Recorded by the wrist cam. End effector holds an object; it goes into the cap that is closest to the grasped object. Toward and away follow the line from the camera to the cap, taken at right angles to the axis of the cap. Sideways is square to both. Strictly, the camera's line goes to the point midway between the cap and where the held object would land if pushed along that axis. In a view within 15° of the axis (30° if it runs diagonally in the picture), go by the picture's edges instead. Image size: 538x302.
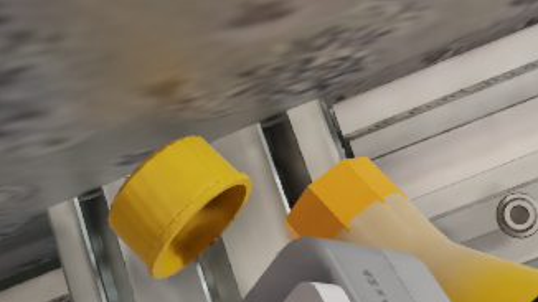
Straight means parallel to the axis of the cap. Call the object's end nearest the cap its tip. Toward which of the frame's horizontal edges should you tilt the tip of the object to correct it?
Toward the bottom edge
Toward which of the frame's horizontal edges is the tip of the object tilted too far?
Toward the top edge
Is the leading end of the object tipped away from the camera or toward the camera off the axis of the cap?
away
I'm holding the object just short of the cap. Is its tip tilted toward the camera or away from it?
Away from the camera.
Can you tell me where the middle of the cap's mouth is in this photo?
(204, 228)
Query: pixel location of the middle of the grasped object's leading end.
(326, 196)
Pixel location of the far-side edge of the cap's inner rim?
(217, 236)
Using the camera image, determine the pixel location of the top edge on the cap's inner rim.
(245, 185)
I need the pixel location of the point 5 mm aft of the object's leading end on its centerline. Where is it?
(340, 211)
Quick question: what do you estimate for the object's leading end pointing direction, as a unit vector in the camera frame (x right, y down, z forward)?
[-0.64, -0.64, 0.43]
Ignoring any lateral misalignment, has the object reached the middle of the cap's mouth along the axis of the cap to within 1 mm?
no
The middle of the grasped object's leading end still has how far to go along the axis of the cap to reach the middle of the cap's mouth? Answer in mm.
16.8 mm
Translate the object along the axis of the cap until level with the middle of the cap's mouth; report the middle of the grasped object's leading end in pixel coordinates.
(277, 151)
